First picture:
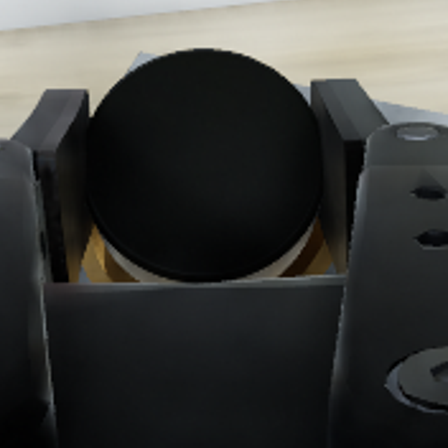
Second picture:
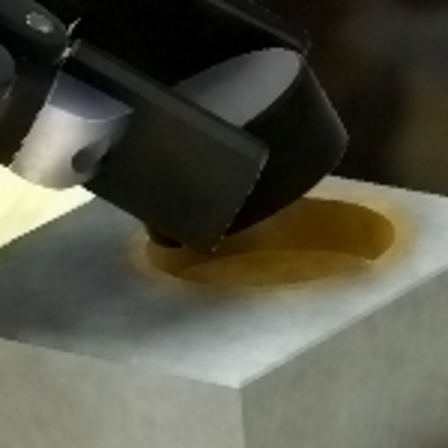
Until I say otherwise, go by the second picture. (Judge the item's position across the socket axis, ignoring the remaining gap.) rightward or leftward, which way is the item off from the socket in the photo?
leftward
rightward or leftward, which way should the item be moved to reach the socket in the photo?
rightward
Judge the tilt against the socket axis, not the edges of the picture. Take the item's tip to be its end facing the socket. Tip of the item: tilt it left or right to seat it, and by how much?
Left by 23°
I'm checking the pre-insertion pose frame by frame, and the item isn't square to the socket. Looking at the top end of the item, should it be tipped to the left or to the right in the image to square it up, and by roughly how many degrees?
To the right, about 23°
